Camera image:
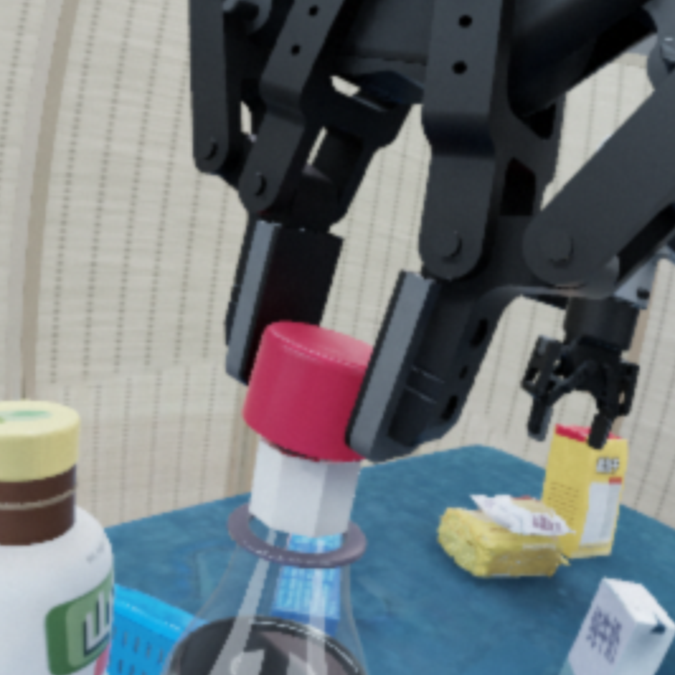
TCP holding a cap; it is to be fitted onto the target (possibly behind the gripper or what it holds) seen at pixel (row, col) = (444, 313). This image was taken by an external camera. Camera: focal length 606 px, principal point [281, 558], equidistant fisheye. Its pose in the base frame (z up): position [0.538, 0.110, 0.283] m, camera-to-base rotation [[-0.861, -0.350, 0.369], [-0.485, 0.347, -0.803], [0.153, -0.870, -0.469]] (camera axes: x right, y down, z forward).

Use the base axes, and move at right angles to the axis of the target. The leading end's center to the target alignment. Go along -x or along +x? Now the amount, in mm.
-x, 0.6 mm
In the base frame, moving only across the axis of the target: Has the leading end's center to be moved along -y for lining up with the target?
Yes
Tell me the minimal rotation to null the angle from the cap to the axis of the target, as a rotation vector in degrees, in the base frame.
[1, 9, 0]
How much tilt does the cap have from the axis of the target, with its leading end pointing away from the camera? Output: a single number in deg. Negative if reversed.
+5
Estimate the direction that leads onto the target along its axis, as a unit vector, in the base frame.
[0.00, 0.00, -1.00]
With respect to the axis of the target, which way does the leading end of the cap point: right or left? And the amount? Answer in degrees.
Left, 8°
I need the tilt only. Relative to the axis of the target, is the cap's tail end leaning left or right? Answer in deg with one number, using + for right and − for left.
+8
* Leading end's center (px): [307, 428]
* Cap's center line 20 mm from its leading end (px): [335, 344]
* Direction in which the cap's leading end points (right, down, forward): [-0.27, 0.79, 0.54]
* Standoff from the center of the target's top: 4.5 mm
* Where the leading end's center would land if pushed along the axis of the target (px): [304, 447]
